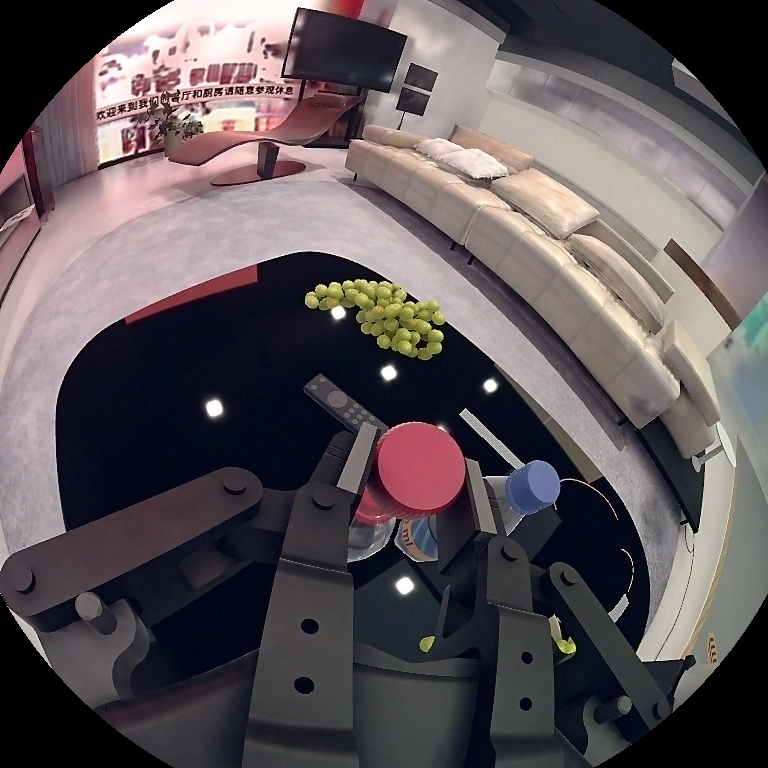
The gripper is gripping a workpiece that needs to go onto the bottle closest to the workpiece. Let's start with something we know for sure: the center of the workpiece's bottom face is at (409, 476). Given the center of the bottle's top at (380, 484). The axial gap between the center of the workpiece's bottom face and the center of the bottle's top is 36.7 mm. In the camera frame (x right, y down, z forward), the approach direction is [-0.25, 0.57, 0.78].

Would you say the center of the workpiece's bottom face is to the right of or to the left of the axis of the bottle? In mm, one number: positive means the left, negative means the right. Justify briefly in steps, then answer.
Lower end at (409, 476), bottle at (380, 484)
Gap along the axis ≈ 36.7 mm
Pushed straight on, it lands at (382, 501)
Its miss has a component of 1.9 px to the right
Scale that way ≈ 2.15 px/mm
Offset = 1.9 / 2.15 = 0.9 mm
Answer: -0.9

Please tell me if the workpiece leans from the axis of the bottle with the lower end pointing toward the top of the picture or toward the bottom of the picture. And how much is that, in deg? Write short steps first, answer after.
Lower end at (409, 476)
10 mm back along its center line: (417, 469)
If it were straight, that would be at (419, 467)
The difference has a component of 2.7 px toward the bottom of the picture
At about 2.97 px/mm, that's 2.7 / 2.97 = 0.9 mm
Its tail end leans asin(0.9 / 10) = 5° that way, so its lower end points toward the top of the picture
Answer: Up, 5°

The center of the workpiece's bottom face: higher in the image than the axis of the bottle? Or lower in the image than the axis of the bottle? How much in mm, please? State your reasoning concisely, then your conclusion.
Lower end at (409, 476), bottle at (380, 484)
Gap along the axis ≈ 36.7 mm
Pushed straight on, it lands at (382, 501)
Its miss has a component of 16.8 px toward the bottom of the picture
Scale that way ≈ 2.08 px/mm
Offset = 16.8 / 2.08 = 8.1 mm
Answer: Lower, 8.1 mm
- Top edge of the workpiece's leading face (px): (408, 435)
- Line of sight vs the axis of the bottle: 22°
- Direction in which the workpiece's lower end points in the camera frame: [-0.19, 0.50, 0.84]
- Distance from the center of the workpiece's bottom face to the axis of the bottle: 8.1 mm
